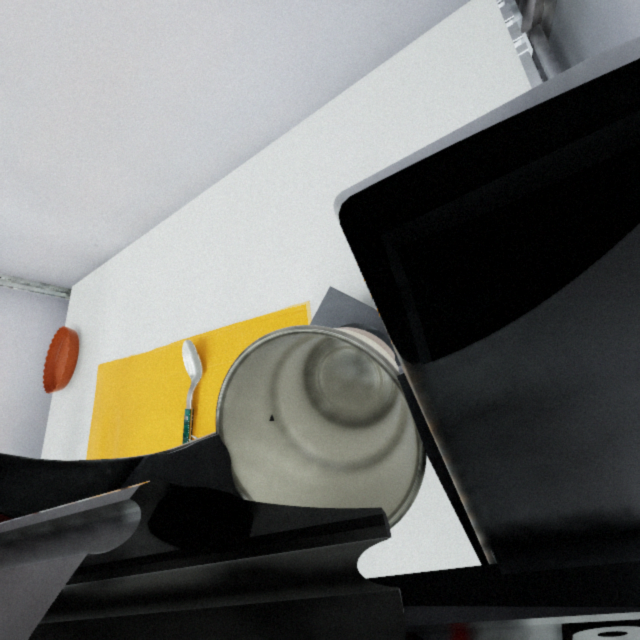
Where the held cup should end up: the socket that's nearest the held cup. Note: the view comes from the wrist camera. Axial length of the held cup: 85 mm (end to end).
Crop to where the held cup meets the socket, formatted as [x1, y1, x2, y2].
[230, 240, 500, 510]
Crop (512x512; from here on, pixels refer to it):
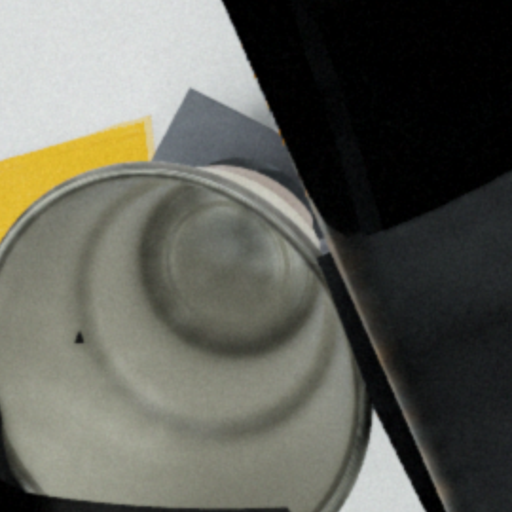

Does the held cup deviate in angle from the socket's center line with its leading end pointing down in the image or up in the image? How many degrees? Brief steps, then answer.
Leading end at (225, 262)
50 mm back along its center line: (191, 310)
If it were straight, that would be at (146, 265)
The difference has a component of 43.9 px down in the image
At about 3.97 px/mm, that's 43.9 / 3.97 = 11.1 mm
Its rear end leans asin(11.1 / 50) = 13° that way, so its leading end points up in the image
Answer: 13 degrees up

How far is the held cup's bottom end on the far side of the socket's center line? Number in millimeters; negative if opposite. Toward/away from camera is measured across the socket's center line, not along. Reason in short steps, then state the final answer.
Leading end at (225, 262), socket at (233, 245)
Gap along the axis ≈ 23.4 mm
Pushed straight in, it lands at (250, 261)
Its miss has a component of 17.0 px towards the camera
Scale that way ≈ 2.32 px/mm
Offset = 17.0 / 2.32 = 7.3 mm
Answer: -7.3

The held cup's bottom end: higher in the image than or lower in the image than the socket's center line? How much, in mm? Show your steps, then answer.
Leading end at (225, 262), socket at (233, 245)
Gap along the axis ≈ 23.4 mm
Pushed straight in, it lands at (250, 261)
Its miss has a component of 16.2 px down in the image
Scale that way ≈ 2.55 px/mm
Offset = 16.2 / 2.55 = 6.4 mm
Answer: 6.4 mm lower

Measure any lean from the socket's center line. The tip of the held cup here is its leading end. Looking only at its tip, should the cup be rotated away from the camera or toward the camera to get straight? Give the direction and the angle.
Toward the camera, 14°

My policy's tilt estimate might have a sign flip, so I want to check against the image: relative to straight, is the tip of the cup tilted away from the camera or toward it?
The tip is tilted away from the camera.
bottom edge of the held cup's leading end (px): (231, 349)
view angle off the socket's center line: 24 degrees
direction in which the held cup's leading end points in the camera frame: [0.28, -0.02, 0.96]
